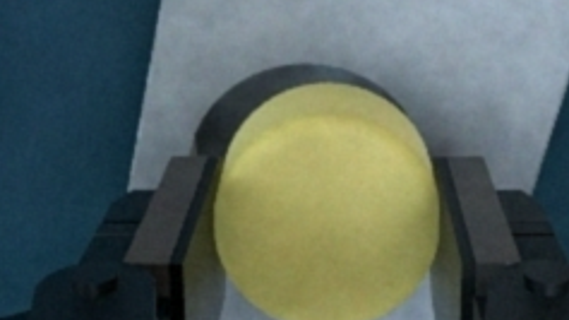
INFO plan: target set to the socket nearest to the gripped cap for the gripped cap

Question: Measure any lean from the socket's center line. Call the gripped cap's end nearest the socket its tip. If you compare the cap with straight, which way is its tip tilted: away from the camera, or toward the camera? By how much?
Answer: Away from the camera, 9 degrees
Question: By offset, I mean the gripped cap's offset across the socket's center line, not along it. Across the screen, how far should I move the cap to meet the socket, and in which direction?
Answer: 3.2 mm to the left
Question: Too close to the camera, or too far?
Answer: Too close.
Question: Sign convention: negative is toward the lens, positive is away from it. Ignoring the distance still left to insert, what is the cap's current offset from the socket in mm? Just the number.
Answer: -0.8
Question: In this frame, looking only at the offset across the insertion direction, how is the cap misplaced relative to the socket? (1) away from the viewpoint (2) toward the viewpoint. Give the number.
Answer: 2
